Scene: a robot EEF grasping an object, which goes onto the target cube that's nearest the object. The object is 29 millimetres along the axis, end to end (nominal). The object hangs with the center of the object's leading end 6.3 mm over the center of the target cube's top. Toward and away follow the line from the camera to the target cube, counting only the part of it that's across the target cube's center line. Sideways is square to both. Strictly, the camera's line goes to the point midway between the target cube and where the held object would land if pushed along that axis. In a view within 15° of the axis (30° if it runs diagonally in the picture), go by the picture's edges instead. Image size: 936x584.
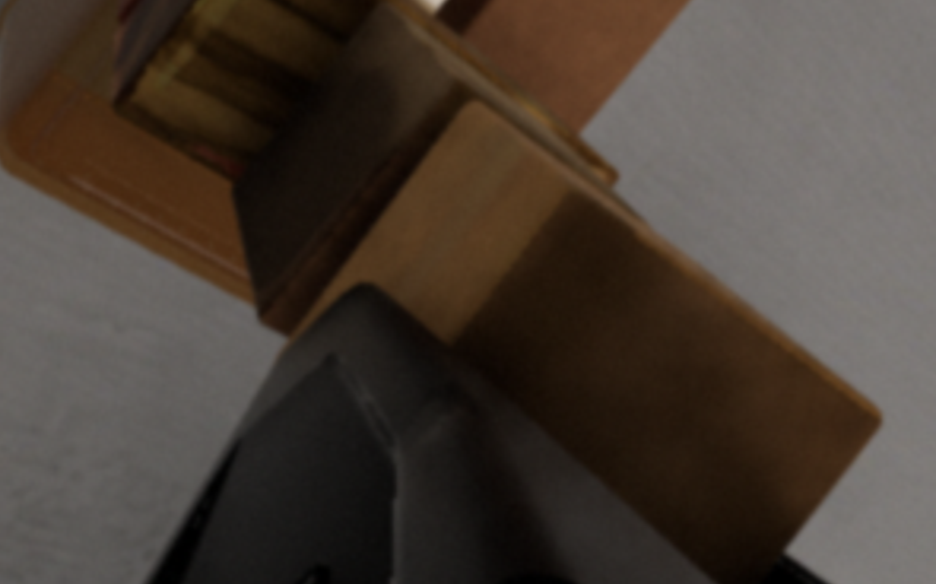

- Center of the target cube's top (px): (470,276)
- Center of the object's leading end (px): (497,312)
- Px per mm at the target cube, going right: 10.4
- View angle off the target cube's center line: 36 degrees
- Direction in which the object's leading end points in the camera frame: [-0.23, -0.21, 0.95]
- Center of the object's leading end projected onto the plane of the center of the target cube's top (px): (475,277)
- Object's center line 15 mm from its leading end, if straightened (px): (562,416)
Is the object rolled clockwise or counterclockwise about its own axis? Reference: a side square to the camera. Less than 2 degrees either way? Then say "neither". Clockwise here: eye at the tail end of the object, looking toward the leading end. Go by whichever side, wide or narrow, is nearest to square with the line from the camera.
Counterclockwise
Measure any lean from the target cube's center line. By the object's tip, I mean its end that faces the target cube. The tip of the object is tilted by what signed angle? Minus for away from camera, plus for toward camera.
-12°
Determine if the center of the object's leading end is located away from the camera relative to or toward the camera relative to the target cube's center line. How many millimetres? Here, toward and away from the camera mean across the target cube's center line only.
0 mm
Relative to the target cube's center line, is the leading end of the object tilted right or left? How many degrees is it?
1 degree right
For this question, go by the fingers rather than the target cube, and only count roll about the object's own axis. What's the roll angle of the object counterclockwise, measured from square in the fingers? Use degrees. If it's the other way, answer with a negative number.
-1
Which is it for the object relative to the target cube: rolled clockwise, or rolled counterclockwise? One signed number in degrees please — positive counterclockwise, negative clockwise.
1
